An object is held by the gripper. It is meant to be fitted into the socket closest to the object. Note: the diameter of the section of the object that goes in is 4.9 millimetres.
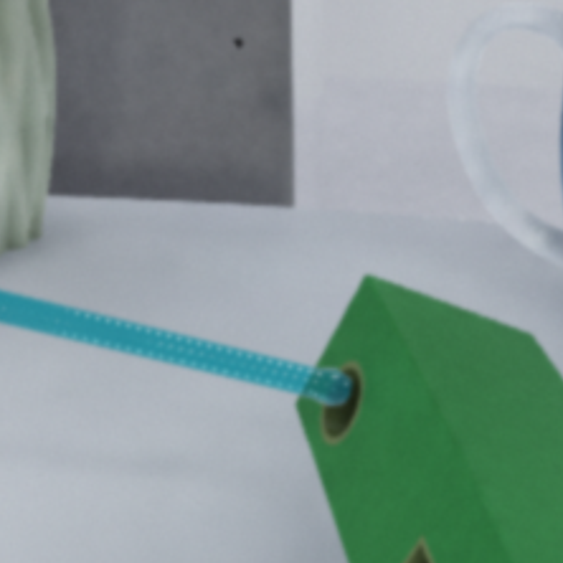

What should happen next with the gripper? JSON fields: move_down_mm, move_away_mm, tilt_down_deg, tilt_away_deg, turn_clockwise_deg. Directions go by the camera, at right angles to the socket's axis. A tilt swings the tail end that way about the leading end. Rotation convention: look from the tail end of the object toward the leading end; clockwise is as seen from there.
{"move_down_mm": 1.8, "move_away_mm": 2.7, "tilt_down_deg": -3, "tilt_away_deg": -2, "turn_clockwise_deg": 0}

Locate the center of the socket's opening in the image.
[341, 402]

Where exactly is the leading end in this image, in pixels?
[348, 391]

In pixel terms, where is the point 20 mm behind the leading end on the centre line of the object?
[209, 357]

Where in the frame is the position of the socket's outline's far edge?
[327, 398]

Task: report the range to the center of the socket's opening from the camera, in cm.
14.4 cm

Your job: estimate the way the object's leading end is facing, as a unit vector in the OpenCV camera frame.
[0.92, 0.22, 0.31]

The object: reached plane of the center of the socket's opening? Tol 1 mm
yes

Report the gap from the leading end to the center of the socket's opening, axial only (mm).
0.8

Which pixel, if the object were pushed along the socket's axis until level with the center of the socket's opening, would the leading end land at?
[353, 392]

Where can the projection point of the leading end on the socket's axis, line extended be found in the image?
[336, 401]
